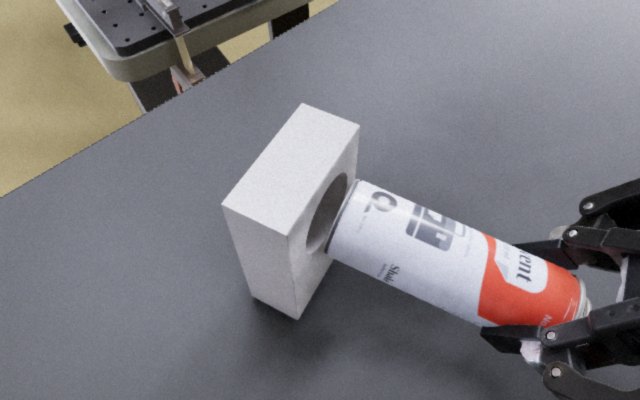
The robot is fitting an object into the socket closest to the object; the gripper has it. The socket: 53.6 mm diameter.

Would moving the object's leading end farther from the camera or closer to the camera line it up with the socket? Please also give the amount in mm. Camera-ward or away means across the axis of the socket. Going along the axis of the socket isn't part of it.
Unclear from this view: probably between 15 mm closer and 4 mm closer. I'd look again from closer, or from another side.
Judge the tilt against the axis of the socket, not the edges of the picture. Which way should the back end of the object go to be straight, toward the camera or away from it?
Toward the camera, by 8°.
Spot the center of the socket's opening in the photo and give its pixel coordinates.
[327, 213]
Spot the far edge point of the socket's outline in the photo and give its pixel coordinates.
[336, 217]
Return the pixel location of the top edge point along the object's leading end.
[356, 178]
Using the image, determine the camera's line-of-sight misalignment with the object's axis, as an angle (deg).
86°
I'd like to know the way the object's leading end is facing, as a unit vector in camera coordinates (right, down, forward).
[-0.90, -0.41, 0.13]
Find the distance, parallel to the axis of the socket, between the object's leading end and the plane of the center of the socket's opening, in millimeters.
5 mm
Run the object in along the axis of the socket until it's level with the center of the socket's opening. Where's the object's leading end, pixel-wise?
[333, 212]
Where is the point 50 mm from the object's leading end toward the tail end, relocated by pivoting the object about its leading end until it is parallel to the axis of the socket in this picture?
[414, 249]
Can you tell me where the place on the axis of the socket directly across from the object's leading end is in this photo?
[334, 216]
